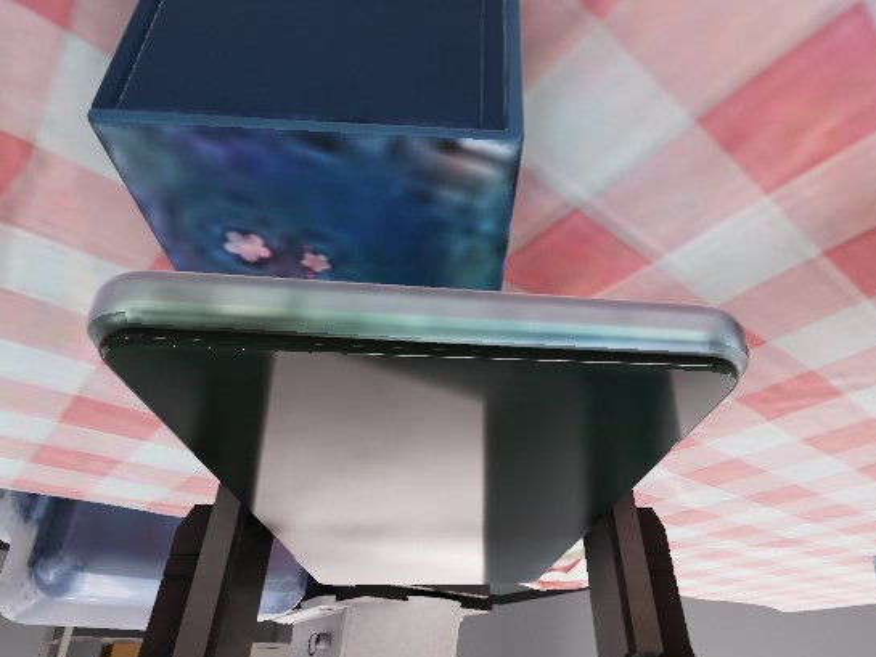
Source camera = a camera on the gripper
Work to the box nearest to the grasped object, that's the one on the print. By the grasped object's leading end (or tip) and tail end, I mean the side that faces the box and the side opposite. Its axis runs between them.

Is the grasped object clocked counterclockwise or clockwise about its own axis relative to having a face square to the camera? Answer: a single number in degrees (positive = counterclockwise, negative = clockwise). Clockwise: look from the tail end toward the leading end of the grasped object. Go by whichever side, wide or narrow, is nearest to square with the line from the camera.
0

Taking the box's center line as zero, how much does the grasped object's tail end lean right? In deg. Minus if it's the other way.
0

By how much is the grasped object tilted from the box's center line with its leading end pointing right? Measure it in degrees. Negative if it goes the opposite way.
0

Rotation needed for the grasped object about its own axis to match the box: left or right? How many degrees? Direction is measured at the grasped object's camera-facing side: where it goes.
Left, 1°

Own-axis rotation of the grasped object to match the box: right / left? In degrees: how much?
Left, 1°

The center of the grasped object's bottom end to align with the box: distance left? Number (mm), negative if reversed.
16.5

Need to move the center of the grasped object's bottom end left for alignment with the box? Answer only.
Yes

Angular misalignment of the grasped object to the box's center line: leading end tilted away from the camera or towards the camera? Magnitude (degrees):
Towards, 1°

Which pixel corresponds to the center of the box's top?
[366, 407]

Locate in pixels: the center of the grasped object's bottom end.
[433, 492]

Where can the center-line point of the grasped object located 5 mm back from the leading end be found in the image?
[432, 514]

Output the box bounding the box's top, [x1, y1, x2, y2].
[52, 111, 524, 505]

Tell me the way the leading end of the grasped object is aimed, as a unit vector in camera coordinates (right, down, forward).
[-0.02, -0.90, 0.44]

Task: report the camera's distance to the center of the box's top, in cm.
14.9 cm

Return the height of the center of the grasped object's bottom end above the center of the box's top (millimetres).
20.6 mm

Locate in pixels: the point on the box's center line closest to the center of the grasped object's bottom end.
[357, 492]

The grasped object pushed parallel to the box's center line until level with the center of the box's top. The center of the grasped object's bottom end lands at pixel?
[437, 408]
